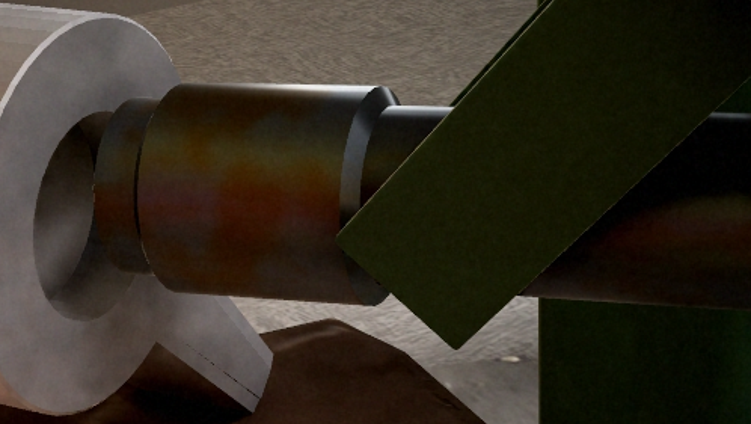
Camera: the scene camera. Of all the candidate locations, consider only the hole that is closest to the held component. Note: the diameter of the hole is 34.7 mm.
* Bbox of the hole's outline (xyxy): [33, 111, 152, 321]
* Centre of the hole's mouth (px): (96, 217)
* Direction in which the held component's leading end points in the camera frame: [-0.92, -0.06, 0.39]
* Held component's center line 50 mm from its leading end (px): (415, 198)
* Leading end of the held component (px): (125, 185)
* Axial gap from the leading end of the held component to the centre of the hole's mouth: 2.8 mm

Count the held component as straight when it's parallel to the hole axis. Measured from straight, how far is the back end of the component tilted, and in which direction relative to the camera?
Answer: 4°, away from the camera

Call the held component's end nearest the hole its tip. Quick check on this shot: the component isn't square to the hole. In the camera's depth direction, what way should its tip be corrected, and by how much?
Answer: Away from the camera, 4°
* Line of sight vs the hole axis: 57°
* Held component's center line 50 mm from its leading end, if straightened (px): (404, 227)

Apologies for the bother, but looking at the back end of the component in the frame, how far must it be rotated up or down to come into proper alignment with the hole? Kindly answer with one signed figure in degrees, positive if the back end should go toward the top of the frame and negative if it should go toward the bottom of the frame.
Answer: -6°
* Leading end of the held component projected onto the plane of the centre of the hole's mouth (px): (111, 183)
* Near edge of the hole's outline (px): (35, 208)

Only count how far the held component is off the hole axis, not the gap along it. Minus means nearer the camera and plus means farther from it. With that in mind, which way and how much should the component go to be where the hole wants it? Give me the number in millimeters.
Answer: -2.9 mm
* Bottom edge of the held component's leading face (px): (120, 268)
